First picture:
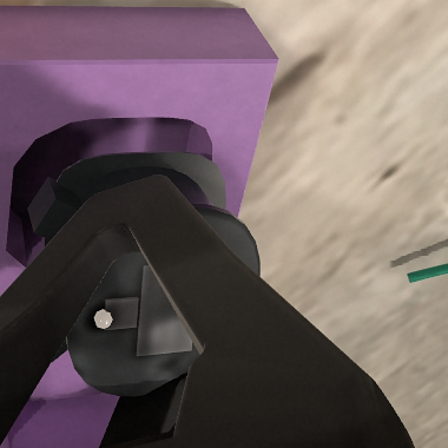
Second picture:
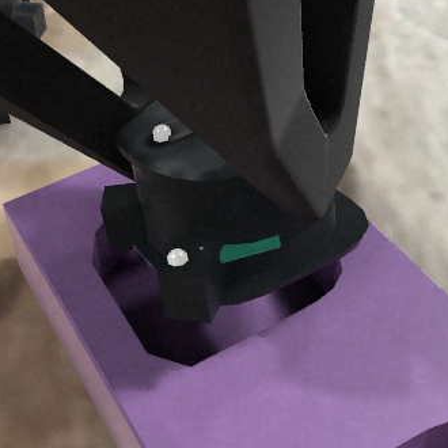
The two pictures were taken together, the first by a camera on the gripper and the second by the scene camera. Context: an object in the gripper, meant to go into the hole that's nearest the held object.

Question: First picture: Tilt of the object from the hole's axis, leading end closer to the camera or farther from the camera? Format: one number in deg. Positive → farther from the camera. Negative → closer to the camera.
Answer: 14.0
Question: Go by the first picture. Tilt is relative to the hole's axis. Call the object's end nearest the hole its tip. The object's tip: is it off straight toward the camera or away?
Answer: Away, by 14.0°.
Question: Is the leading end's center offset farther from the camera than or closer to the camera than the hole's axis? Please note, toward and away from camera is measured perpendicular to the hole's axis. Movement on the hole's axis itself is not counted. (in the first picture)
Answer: farther
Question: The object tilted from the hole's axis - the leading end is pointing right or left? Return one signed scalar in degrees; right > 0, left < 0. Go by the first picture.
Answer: -5.7
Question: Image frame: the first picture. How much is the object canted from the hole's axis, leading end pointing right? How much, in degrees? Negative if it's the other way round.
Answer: -5.7
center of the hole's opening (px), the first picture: (110, 195)
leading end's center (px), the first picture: (125, 239)
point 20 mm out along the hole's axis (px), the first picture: (132, 276)
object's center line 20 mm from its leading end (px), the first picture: (155, 304)
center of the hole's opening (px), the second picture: (209, 249)
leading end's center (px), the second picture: (229, 229)
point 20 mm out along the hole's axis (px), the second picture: (207, 167)
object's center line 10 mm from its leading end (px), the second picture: (222, 177)
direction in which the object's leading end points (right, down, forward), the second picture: [0.18, 0.86, 0.47]
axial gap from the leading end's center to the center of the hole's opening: 7.9 mm
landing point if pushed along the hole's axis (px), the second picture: (229, 259)
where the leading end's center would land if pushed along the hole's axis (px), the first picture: (117, 209)
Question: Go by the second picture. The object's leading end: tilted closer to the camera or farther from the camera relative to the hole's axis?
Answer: closer
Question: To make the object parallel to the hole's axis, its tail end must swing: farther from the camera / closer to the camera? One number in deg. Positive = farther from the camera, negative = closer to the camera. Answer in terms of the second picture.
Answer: -13.4
